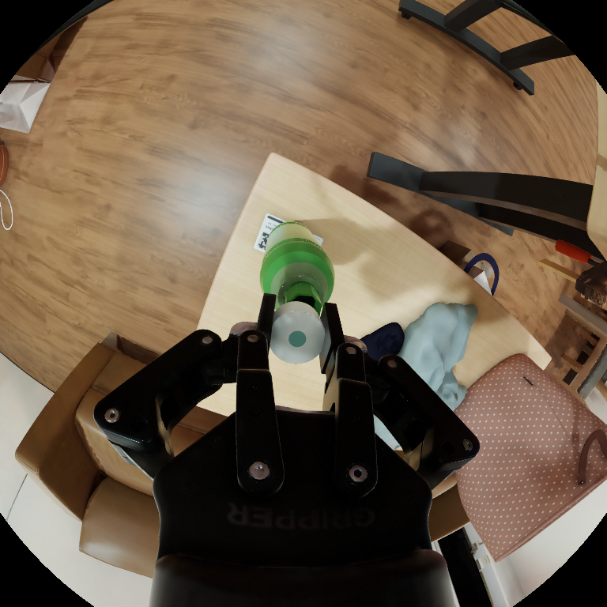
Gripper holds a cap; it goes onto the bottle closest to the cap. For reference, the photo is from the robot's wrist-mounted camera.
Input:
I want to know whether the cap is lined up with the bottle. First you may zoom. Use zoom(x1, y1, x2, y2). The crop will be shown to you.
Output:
zoom(240, 270, 340, 370)
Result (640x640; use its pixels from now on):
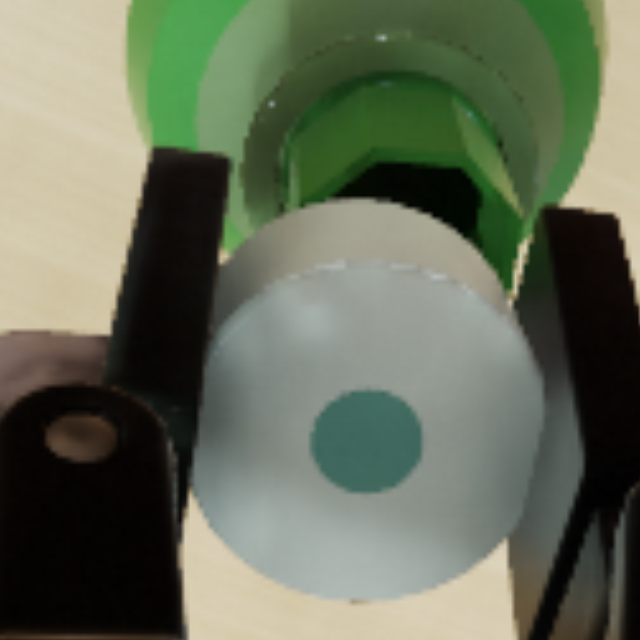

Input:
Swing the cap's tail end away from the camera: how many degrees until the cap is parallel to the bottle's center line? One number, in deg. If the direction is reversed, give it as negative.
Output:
11

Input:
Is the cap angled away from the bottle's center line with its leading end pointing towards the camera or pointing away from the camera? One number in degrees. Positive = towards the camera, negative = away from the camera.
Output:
-11
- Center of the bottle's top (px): [406, 254]
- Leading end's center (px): [353, 355]
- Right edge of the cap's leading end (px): [515, 328]
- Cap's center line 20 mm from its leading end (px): [366, 439]
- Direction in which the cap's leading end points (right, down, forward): [-0.08, -0.25, 0.96]
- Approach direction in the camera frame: [-0.09, -0.43, 0.90]
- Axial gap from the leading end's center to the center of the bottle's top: 19 mm
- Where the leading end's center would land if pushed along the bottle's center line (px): [342, 261]
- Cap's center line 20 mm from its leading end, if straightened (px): [369, 480]
